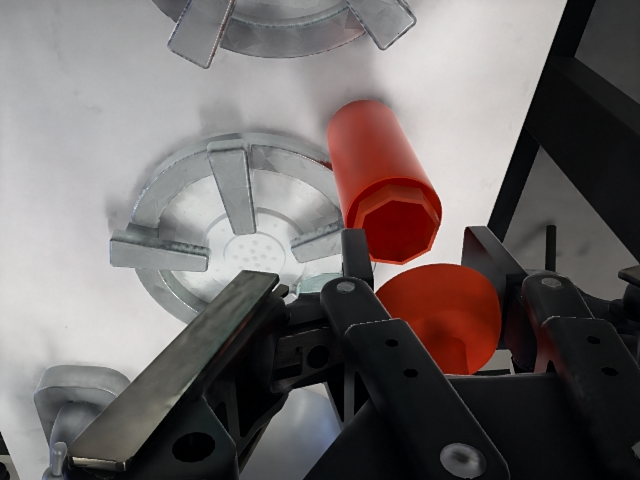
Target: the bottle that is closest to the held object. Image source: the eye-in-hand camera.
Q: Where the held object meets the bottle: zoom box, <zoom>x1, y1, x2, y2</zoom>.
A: <zoom>220, 60, 580, 420</zoom>
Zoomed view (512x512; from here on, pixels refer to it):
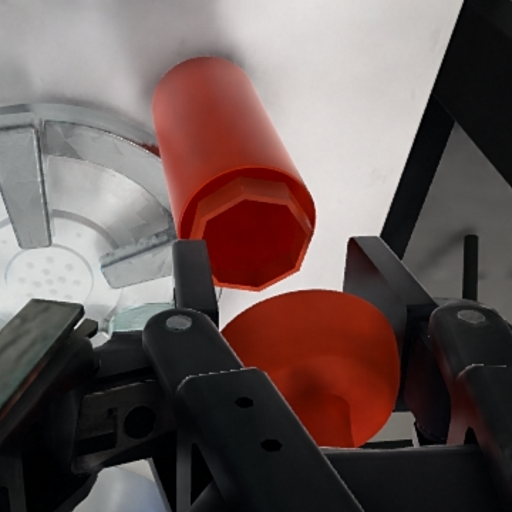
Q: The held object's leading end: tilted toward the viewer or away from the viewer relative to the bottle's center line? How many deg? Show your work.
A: Leading end at [299, 360]
10 mm back along its center line: [310, 400]
If it were straight, that would be at [311, 400]
The difference has a component of 0.6 px away from the viewer
At about 3.82 px/mm, that's 0.6 / 3.82 = 0.2 mm
Its tail end leans asin(0.2 / 10) = 1° that way, so its leading end points toward the viewer
=> 1° toward
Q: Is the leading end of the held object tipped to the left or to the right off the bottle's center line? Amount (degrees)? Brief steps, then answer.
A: Leading end at [299, 360]
10 mm back along its center line: [310, 400]
If it were straight, that would be at [311, 400]
The difference has a component of 0.4 px to the left
At about 5.73 px/mm, that's 0.4 / 5.73 = 0.1 mm
Its tail end leans asin(0.1 / 10) = 1° that way, so its leading end points to the right
=> 1° right
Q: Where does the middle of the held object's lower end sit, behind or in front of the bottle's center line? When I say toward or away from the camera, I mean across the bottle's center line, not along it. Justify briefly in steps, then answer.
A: Leading end at [299, 360], bottle at [251, 245]
Gap along the axis ≈ 45.1 mm
Pushed straight on, it lands at [261, 225]
Its miss has a component of 16.3 px toward the viewer
Scale that way ≈ 3.4 px/mm
Offset = 16.3 / 3.4 = 4.8 mm
=> in front
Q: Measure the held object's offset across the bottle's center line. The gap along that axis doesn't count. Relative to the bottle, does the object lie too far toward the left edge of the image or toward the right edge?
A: It lies too far toward the right edge.
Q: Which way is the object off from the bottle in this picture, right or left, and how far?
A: Right, 3.5 mm
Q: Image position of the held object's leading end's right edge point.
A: [394, 338]
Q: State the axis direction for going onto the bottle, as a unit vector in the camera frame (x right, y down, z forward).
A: [-0.03, -0.59, 0.81]
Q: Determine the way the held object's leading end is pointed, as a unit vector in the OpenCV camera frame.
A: [-0.03, -0.60, 0.80]
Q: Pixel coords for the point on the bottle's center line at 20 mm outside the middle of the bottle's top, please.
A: [265, 298]
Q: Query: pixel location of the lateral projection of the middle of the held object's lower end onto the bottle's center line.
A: [286, 381]
